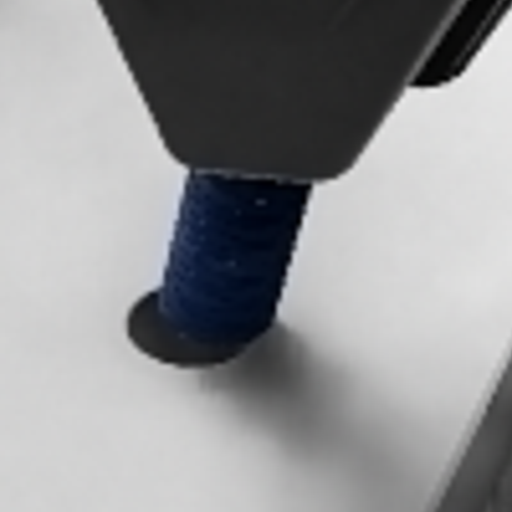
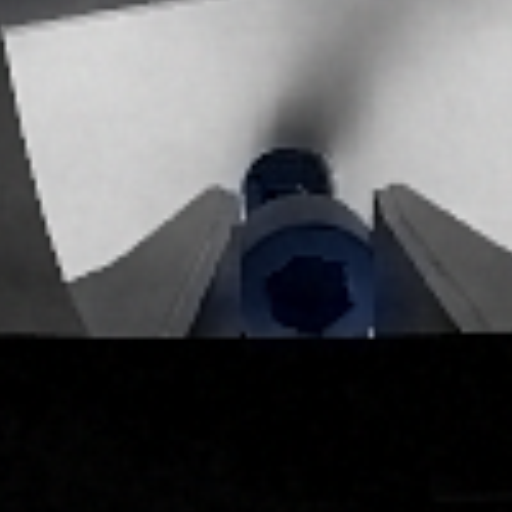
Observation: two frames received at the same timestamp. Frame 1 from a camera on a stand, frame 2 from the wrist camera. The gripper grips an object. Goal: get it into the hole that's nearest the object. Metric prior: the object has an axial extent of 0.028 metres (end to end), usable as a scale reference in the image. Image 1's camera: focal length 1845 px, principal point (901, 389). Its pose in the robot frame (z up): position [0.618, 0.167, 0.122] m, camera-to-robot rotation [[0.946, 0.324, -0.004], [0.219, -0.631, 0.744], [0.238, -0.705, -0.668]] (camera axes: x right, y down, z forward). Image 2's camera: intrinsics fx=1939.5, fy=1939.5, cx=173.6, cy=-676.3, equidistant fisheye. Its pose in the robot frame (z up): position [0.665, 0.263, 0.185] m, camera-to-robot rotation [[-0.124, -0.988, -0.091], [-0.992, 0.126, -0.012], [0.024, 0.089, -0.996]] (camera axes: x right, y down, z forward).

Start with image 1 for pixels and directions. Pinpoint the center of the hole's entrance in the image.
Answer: (193, 322)
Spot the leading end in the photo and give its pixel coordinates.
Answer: (216, 307)
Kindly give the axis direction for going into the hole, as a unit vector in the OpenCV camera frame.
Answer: [-0.24, 0.70, 0.67]
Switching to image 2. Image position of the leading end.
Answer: (284, 185)
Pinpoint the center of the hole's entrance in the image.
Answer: (290, 189)
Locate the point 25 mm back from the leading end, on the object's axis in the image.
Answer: (306, 280)
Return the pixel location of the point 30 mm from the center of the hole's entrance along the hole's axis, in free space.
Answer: (318, 367)
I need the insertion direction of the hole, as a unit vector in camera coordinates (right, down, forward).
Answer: [-0.02, -0.09, 1.00]
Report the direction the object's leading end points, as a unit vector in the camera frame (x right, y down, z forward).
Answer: [-0.02, 0.11, 0.99]
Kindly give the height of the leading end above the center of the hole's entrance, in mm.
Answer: 1.9 mm
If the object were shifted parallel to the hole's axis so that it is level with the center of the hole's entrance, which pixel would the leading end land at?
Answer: (283, 176)
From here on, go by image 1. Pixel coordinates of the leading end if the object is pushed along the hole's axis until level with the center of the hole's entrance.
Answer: (217, 325)
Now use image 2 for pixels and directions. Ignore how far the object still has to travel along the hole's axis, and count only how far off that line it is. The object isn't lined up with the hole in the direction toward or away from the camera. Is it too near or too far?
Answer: Too near
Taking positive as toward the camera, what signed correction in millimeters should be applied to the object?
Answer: -1.6 mm
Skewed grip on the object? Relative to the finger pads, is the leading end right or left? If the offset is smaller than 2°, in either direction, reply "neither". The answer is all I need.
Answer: left
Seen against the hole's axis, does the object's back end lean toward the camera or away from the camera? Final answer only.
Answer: toward
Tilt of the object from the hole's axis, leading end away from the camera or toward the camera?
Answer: away
